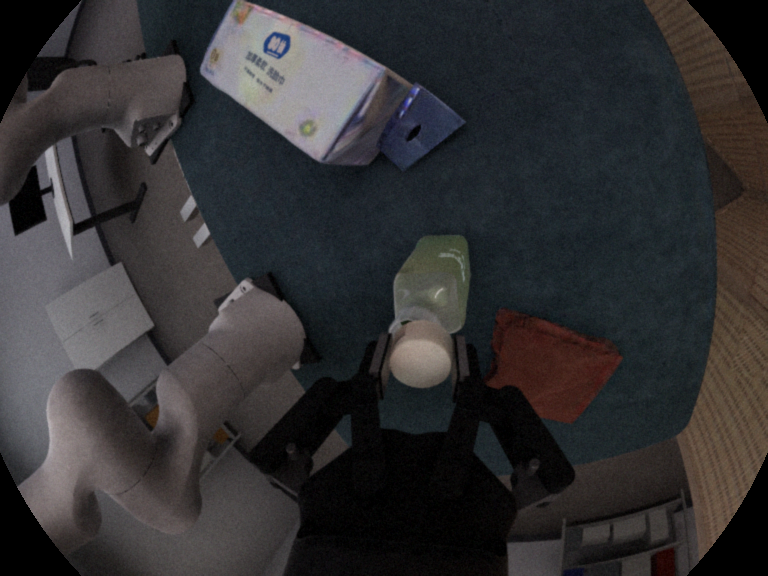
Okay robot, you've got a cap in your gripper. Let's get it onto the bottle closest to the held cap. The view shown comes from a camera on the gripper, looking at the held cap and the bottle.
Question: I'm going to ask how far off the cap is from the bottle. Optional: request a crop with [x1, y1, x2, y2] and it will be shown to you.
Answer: [340, 270, 470, 400]
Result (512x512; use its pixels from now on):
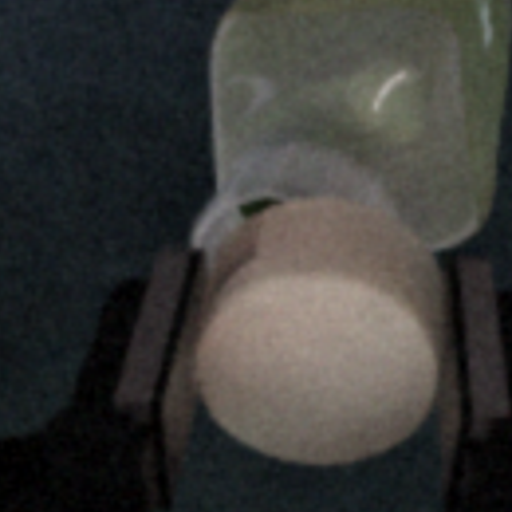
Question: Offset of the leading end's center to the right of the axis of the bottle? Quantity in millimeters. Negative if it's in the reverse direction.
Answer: 7.8
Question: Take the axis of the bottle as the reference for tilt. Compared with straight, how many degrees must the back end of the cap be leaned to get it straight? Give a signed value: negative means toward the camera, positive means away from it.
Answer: +6.1°
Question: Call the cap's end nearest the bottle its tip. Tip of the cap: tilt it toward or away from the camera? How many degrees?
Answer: Toward, 6.1°
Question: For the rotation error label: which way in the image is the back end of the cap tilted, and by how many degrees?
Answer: Right, 9.4°
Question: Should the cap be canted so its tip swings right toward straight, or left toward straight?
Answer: Right
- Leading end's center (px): (324, 299)
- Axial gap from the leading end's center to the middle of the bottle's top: 3.9 mm
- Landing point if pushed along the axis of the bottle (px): (330, 285)
